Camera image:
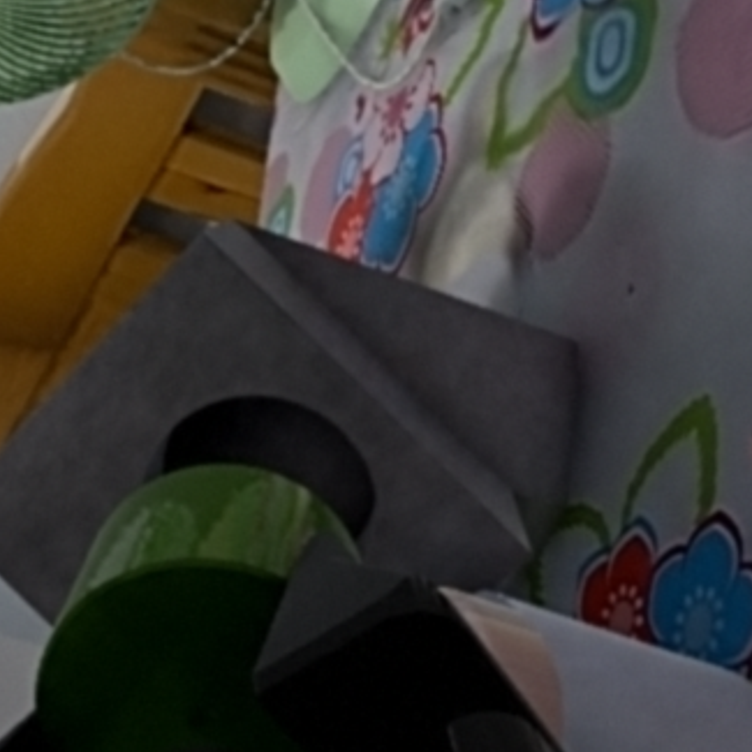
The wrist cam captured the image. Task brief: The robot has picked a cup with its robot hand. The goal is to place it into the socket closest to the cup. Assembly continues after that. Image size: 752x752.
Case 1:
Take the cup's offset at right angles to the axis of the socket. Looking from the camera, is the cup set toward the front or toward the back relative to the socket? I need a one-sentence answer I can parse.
It is set toward the back.
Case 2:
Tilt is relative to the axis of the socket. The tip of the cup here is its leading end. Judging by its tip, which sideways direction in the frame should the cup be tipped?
Right
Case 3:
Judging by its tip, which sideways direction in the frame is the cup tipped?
Left
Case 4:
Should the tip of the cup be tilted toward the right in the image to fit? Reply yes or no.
yes
